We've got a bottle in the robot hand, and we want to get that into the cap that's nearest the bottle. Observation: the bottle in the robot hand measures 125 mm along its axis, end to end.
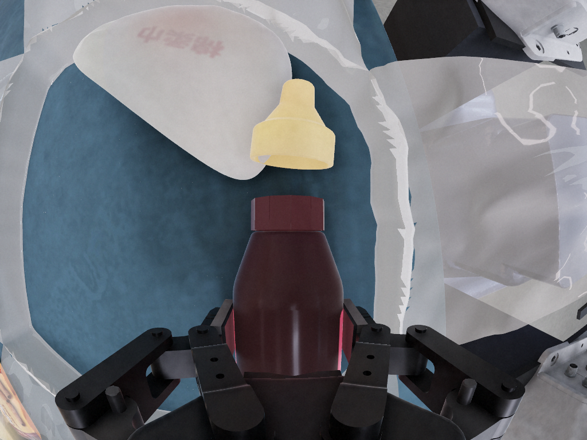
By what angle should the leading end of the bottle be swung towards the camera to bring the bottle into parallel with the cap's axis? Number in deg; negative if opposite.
6
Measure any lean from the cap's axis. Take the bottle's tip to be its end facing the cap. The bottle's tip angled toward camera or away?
away
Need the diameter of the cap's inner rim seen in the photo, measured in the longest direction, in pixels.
75
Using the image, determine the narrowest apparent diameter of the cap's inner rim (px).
12
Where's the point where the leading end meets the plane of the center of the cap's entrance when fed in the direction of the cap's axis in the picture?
(291, 162)
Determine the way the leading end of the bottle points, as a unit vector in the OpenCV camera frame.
[0.00, -1.00, 0.07]
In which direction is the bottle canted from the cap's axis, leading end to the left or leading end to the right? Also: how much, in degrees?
5° left
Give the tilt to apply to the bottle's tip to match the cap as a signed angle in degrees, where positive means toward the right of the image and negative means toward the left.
+5°
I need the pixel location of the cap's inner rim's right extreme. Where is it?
(328, 166)
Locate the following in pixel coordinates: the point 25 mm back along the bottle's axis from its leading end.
(287, 250)
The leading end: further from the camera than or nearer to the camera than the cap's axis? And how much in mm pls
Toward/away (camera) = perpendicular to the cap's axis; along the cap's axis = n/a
Unclear from this view: somewhere between 8.0 mm nearer and 5.0 mm further. I'd look again from closer, or from another side.
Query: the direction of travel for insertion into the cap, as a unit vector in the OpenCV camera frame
[0.09, -0.99, -0.04]
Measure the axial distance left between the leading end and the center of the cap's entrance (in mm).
19.7
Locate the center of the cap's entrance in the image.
(291, 162)
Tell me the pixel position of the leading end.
(287, 200)
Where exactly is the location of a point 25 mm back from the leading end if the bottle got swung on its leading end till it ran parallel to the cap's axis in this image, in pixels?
(283, 249)
